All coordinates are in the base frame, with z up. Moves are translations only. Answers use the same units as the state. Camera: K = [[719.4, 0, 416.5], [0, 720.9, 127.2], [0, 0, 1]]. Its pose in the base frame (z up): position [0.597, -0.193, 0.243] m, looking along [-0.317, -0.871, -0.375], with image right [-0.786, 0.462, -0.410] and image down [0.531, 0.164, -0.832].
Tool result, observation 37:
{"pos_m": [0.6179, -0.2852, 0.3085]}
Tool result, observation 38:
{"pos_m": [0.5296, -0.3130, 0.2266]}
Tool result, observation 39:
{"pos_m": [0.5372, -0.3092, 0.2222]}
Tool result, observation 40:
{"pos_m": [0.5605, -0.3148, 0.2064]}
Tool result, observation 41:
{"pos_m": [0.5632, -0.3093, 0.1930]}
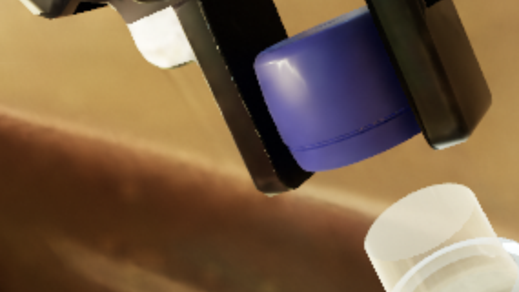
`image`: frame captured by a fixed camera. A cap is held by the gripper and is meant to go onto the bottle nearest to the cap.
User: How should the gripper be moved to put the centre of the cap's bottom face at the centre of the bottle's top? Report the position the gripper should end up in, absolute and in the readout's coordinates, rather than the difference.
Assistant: [0.5636, -0.3076, 0.1745]
